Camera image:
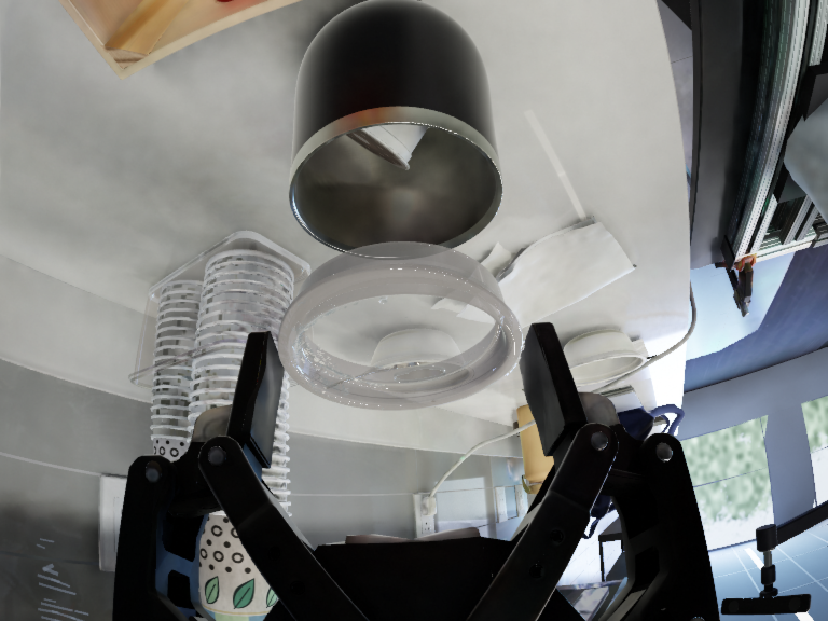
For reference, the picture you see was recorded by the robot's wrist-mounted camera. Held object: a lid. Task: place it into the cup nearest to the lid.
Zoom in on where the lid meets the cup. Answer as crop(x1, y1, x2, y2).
crop(180, 70, 540, 430)
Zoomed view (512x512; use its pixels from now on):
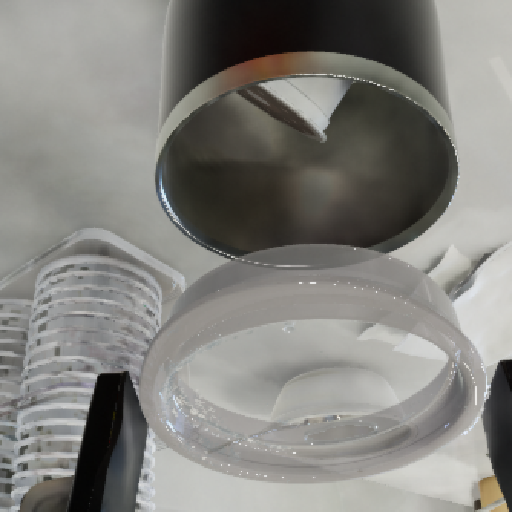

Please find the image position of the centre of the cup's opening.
(307, 190)

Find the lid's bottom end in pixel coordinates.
(313, 351)

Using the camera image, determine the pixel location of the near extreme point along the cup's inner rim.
(303, 78)

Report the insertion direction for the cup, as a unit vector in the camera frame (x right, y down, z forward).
[-0.05, -0.91, 0.42]

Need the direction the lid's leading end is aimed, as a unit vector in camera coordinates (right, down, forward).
[-0.06, -0.79, 0.61]

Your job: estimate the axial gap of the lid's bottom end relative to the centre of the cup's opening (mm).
40.0

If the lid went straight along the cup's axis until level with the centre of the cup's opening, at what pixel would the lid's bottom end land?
(307, 217)

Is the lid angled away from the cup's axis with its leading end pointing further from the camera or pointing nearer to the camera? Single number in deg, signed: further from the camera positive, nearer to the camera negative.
12

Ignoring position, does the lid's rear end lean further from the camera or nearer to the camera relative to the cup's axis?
nearer

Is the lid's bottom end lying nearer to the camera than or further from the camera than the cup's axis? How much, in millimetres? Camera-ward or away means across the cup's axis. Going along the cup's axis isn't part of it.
11.8 mm further

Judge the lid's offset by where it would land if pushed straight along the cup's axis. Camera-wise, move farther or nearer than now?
Nearer
